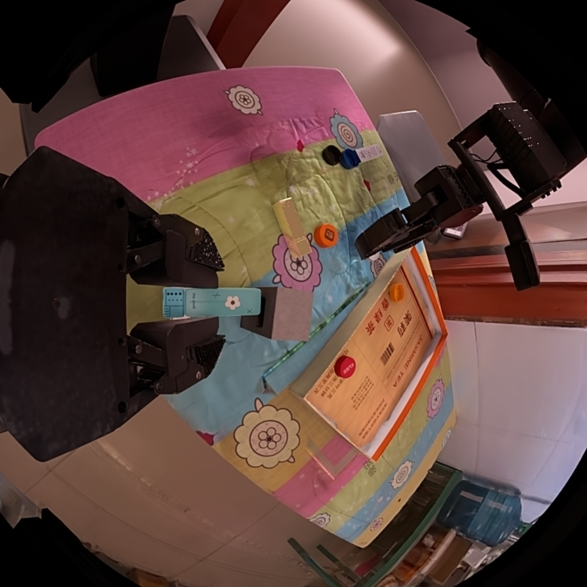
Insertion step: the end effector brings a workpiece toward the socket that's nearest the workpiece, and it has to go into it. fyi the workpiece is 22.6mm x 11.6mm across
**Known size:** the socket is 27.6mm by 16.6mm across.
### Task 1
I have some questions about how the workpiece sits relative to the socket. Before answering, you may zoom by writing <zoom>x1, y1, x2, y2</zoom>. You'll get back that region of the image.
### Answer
<zoom>160, 240, 280, 360</zoom>
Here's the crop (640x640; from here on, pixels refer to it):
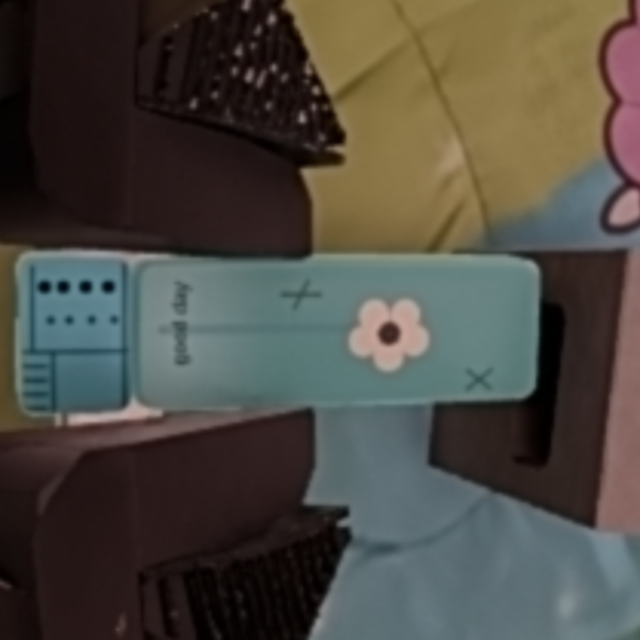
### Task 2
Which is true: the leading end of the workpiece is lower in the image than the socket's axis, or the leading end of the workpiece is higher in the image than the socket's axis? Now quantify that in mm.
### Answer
9.4 mm higher
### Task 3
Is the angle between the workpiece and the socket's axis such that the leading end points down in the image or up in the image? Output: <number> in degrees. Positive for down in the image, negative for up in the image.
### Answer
-7
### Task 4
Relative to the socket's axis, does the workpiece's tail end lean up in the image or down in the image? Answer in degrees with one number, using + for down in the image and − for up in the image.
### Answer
7
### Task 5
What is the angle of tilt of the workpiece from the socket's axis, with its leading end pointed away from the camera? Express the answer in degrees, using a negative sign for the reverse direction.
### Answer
0
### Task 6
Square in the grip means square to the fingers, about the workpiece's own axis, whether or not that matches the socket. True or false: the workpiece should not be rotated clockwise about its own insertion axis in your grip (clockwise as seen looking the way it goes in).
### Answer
True
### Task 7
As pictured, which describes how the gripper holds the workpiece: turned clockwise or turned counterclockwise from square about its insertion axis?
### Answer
It's held turned clockwise from square.
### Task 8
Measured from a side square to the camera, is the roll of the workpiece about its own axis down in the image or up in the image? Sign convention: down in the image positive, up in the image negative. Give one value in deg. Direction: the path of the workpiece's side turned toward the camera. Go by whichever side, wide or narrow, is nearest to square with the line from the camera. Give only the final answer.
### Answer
8
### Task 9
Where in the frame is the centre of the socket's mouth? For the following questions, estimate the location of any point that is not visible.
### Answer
[536, 384]
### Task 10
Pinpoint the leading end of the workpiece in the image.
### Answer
[529, 326]
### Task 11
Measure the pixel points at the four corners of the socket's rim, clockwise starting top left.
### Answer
[525, 300], [567, 303], [548, 473], [507, 460]
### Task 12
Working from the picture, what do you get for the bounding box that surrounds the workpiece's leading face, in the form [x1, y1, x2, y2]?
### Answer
[514, 257, 545, 397]
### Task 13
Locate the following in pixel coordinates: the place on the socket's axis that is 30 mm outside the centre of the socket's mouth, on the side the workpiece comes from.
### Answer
[364, 366]
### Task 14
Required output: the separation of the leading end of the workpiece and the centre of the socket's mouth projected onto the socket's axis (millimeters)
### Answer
3.5
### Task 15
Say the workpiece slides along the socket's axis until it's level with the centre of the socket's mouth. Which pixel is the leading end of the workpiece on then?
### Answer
[548, 328]
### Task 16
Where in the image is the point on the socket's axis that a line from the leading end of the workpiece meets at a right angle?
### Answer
[516, 382]
